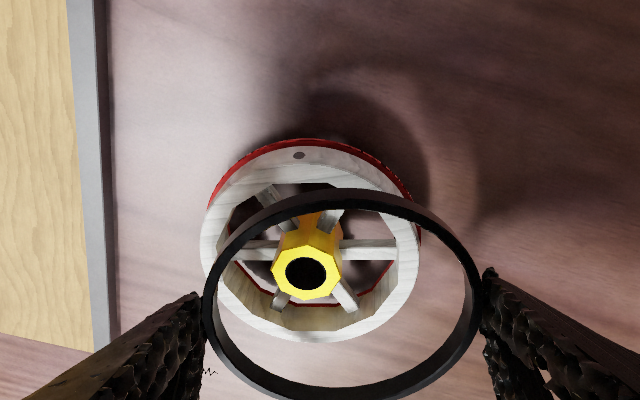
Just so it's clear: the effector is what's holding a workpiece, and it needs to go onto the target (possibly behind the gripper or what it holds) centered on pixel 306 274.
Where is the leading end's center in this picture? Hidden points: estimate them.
[340, 306]
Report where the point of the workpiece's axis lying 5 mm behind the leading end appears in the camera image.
[342, 320]
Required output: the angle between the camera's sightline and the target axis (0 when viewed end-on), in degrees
39
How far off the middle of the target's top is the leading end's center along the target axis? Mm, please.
6.6 mm
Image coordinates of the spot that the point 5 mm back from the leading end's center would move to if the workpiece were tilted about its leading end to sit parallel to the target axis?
[340, 320]
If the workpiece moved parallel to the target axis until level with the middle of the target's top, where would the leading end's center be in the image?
[341, 290]
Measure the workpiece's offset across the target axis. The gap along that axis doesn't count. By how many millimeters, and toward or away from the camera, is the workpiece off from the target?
4.3 mm away from the camera.
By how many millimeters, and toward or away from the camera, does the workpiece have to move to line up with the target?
4.3 mm toward the camera.
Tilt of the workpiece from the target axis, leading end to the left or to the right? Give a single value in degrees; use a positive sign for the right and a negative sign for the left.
-5
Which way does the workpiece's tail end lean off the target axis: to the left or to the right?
right
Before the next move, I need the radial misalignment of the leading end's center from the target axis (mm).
11.4
